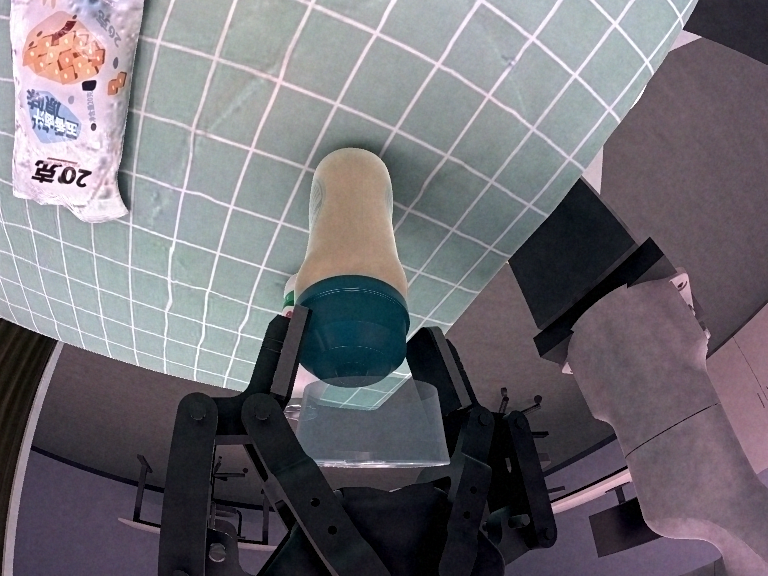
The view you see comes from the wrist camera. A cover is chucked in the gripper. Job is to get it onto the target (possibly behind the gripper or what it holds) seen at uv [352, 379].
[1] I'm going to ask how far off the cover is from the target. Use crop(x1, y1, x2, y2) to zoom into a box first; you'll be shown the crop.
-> crop(230, 280, 450, 500)
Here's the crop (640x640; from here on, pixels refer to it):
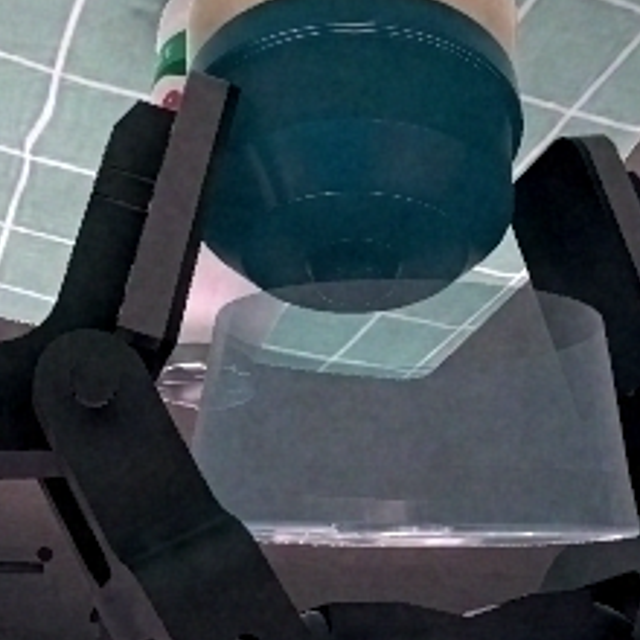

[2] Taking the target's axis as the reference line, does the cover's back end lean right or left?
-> Left

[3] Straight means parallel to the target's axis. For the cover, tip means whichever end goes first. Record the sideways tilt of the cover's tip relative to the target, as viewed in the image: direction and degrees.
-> Right, 4°

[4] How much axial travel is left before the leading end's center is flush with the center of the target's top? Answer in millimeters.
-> 6.4 mm

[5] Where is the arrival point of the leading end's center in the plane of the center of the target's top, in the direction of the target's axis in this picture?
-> (406, 286)

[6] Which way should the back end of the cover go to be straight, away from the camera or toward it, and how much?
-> Toward the camera, 15 degrees.

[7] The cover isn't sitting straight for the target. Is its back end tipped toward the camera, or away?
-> Away

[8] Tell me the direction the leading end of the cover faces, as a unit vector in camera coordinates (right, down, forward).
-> [-0.01, -0.87, 0.49]

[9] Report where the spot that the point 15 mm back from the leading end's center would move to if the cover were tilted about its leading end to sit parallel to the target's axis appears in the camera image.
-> (416, 441)

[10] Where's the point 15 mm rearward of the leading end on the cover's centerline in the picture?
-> (408, 449)

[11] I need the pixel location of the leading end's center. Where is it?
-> (409, 330)

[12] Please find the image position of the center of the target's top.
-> (355, 288)

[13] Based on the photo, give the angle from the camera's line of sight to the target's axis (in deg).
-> 60

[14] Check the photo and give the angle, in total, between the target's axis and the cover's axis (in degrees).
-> 15
